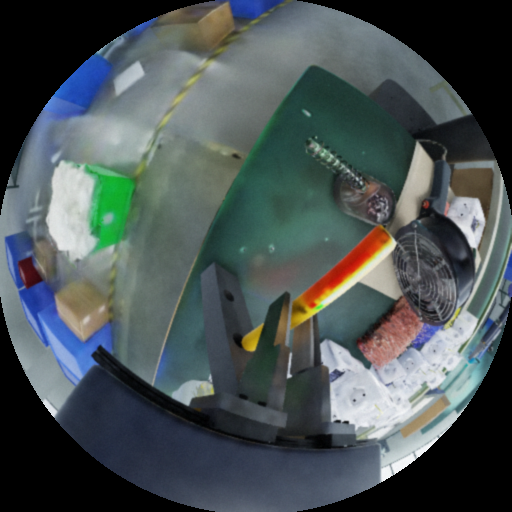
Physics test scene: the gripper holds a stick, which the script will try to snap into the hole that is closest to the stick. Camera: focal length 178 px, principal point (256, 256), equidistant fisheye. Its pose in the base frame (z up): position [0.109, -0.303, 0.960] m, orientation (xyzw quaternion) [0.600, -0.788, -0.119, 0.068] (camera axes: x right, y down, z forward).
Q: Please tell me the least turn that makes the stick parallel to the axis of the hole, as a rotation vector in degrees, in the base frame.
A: [15, 7, -11]
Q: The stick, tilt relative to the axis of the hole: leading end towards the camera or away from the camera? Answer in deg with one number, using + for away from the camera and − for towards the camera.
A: 20
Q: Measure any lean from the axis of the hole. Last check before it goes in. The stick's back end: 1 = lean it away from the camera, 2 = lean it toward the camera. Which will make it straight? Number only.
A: 1
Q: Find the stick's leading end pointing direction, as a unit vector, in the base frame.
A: [-0.58, 0.76, -0.29]
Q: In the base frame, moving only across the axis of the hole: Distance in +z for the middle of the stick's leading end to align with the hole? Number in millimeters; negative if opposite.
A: -4.0
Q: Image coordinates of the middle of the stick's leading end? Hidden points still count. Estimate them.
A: (248, 343)
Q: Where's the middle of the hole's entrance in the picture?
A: (239, 340)
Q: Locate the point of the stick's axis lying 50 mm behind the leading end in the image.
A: (282, 322)
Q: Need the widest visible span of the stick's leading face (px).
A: 16 px
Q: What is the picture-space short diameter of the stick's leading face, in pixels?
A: 13 px
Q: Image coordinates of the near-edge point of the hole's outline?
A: (234, 342)
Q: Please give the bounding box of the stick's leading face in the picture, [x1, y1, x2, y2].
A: [241, 336, 255, 351]
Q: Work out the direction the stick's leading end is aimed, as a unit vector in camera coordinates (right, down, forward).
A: [-0.56, 0.65, 0.51]
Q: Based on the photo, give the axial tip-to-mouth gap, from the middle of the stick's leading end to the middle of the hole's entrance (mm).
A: 6.2 mm
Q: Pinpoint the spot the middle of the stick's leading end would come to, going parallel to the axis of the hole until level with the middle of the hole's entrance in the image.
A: (243, 346)
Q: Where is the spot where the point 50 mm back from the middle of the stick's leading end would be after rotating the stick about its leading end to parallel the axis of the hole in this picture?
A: (290, 316)
